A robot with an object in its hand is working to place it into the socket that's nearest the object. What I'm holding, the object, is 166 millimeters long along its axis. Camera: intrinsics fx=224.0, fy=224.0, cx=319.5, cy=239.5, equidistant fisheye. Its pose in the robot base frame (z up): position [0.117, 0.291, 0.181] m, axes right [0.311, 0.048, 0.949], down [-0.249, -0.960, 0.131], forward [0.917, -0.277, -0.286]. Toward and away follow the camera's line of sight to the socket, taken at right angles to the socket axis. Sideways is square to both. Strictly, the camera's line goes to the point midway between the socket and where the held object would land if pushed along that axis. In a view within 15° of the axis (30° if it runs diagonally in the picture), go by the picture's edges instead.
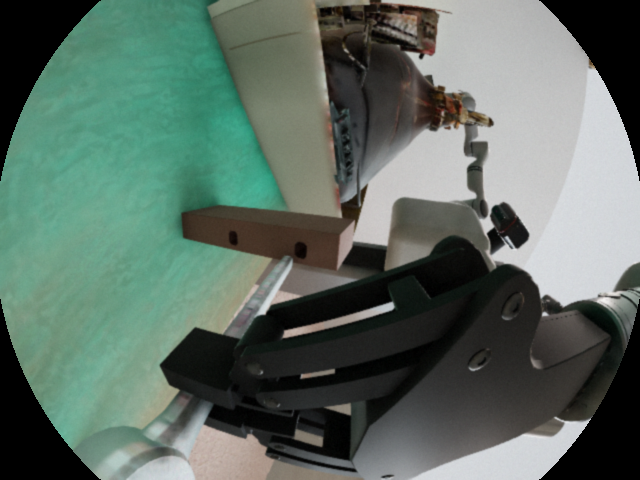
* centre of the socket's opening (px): [300, 250]
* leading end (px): [287, 261]
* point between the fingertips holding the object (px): [183, 373]
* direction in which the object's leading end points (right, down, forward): [0.09, -0.24, 0.97]
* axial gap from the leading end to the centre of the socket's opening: 0.38 cm
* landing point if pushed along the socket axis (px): [290, 259]
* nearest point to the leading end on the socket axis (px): [298, 252]
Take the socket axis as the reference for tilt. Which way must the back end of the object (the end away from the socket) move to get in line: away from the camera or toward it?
Away from the camera
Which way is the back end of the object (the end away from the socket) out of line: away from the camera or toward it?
Toward it
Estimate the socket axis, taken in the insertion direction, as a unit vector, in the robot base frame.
[1.00, 0.00, 0.00]
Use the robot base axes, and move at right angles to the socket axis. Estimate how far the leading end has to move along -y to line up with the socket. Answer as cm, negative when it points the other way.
-0.83
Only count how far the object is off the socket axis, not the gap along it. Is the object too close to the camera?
No.
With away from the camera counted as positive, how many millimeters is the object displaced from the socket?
11.2 mm
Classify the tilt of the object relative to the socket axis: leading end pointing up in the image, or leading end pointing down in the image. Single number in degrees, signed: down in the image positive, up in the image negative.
-7.1
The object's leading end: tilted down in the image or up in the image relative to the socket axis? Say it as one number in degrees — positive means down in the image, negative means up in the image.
-7.1
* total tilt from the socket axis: 12.9°
